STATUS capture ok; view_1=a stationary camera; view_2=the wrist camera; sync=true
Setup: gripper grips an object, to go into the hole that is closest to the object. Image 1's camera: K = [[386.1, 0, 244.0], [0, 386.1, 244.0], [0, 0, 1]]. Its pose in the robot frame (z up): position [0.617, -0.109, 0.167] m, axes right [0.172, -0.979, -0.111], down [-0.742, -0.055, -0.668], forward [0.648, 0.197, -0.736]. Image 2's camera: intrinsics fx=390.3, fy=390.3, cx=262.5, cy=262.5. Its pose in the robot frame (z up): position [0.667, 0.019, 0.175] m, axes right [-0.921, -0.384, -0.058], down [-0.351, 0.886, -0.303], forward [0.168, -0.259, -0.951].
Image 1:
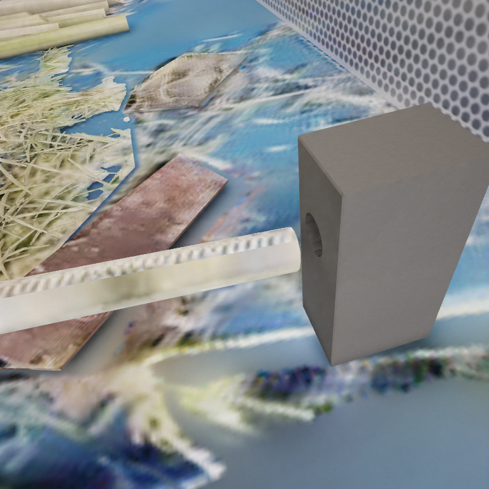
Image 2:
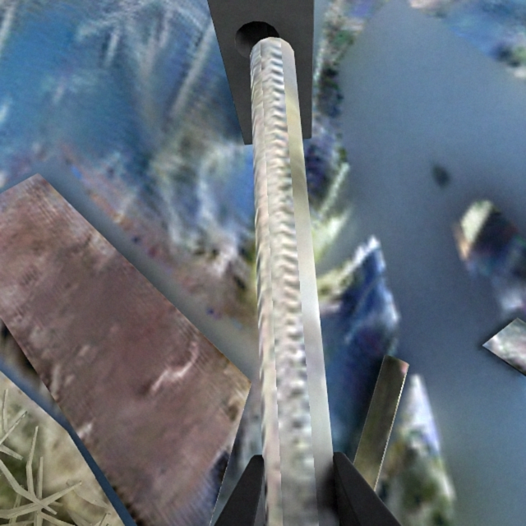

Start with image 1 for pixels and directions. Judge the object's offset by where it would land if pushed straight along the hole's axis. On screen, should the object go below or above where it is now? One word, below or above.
above
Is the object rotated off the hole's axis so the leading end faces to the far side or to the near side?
far side
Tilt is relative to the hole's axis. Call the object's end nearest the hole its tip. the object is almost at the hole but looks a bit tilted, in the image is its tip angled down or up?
its tip is angled down.
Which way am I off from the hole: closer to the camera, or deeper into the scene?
Closer to the camera.
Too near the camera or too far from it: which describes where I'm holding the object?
Too near the camera.
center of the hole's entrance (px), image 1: (313, 234)
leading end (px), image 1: (293, 248)
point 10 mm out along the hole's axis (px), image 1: (290, 241)
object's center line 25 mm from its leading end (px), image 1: (233, 260)
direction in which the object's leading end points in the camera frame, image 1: [0.97, -0.19, 0.18]
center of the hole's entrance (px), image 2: (256, 41)
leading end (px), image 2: (272, 57)
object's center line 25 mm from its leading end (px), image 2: (275, 103)
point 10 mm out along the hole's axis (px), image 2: (257, 60)
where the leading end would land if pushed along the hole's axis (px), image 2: (270, 36)
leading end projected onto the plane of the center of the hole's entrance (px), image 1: (319, 241)
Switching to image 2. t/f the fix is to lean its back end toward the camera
false
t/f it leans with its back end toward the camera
true
